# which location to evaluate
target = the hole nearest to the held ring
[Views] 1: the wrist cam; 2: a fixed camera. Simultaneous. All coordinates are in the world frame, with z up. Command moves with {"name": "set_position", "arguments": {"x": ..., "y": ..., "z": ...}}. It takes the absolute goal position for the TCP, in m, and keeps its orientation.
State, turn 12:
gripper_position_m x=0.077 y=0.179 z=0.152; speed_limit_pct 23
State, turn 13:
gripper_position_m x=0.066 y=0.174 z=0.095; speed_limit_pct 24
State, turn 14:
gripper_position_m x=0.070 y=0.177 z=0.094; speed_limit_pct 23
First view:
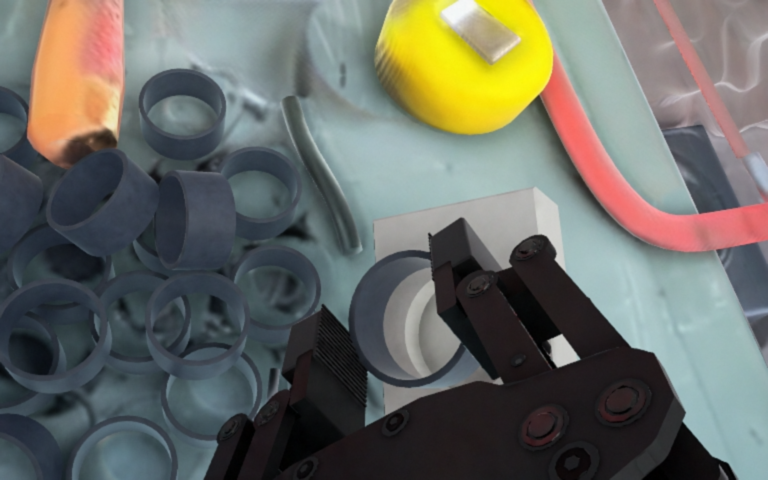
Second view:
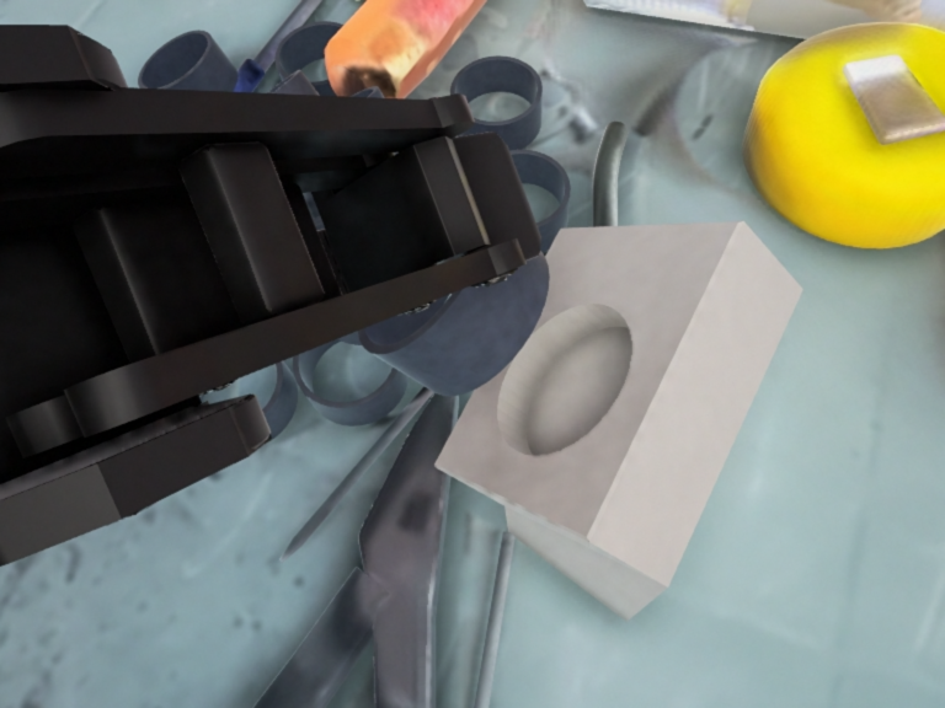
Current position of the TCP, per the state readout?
x=0.070 y=0.177 z=0.094
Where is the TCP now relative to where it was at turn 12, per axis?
x=-0.007 y=-0.002 z=-0.058
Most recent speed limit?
23%
